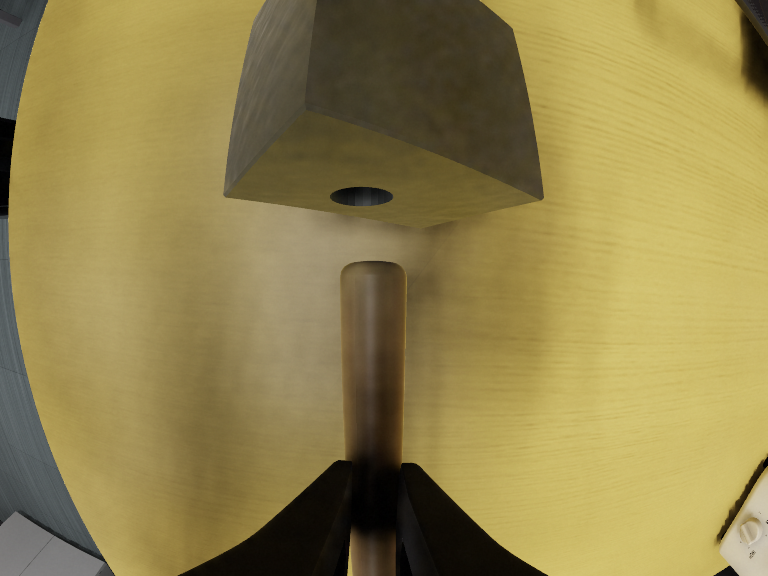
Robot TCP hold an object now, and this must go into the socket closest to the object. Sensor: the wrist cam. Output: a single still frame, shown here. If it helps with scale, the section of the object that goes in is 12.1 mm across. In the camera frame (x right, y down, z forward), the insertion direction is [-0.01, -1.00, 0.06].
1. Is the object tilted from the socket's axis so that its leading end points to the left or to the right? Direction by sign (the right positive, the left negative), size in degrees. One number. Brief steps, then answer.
Leading end at (373,263)
50 mm back along its center line: (373,513)
If it were straight, that would be at (376,512)
The difference has a component of 3.1 px to the left
At about 4.96 px/mm, that's 3.1 / 4.96 = 0.6 mm
Its tail end leans asin(0.6 / 50) = 1° that way, so its leading end points to the right
Answer: 1

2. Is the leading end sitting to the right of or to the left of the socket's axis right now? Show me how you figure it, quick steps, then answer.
Leading end at (373,263), socket at (361,197)
Gap along the axis ≈ 14.1 mm
Pushed straight in, it lands at (373,190)
Its miss has a component of 11.6 px to the right
Scale that way ≈ 5.1 px/mm
Offset = 11.6 / 5.1 = 2.3 mm
Answer: Right

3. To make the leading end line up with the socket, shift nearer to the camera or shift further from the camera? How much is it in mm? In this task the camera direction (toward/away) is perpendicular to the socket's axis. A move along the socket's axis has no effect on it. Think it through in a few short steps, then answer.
Leading end at (373,263), socket at (361,197)
Gap along the axis ≈ 14.1 mm
Pushed straight in, it lands at (373,190)
Its miss has a component of 6.9 px nearer to the camera
Scale that way ≈ 1.6 px/mm
Offset = 6.9 / 1.6 = 4.3 mm
Answer: Further, 4.3 mm
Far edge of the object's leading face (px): (372,267)
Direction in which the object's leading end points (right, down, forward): [0.00, -1.00, 0.06]
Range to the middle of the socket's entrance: 7.3 cm
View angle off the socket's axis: 72 degrees
